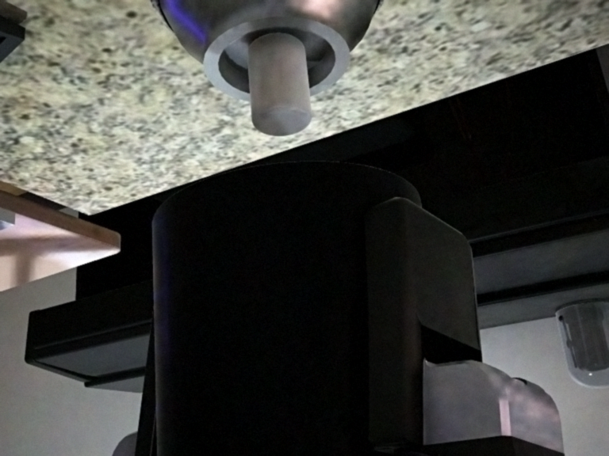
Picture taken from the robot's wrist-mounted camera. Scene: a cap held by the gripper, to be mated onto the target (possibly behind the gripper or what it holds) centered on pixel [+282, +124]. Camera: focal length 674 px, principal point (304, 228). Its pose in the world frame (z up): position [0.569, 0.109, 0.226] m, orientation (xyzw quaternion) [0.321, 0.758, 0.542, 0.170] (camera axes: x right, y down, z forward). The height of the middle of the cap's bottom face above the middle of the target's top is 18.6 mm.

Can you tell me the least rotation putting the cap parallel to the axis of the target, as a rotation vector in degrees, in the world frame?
[1, 0, 0]
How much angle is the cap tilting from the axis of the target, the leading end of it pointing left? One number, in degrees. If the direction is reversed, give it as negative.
0
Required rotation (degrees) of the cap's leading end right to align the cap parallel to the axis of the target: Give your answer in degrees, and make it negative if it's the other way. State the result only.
0
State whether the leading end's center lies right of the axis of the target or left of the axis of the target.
left
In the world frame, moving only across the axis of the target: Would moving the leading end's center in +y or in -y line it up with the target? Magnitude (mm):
3 mm -y
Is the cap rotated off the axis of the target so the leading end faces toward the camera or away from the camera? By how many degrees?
0°
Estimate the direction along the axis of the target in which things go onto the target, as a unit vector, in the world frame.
[0.00, 0.00, -1.00]
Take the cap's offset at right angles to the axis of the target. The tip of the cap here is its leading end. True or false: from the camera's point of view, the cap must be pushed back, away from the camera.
False
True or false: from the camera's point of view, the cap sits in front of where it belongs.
False
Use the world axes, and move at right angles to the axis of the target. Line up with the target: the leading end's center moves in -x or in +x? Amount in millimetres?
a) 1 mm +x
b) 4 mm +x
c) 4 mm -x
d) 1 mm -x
c
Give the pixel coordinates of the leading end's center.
(287, 220)
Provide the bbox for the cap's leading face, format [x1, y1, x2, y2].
[152, 160, 420, 262]
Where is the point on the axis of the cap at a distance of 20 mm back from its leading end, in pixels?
(297, 321)
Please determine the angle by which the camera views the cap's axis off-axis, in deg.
69
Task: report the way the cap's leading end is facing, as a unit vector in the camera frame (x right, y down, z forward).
[-0.10, -0.93, 0.35]
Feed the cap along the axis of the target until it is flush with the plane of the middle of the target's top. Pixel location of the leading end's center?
(280, 135)
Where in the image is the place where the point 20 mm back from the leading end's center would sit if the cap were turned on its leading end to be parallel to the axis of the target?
(296, 321)
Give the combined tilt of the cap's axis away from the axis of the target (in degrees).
1
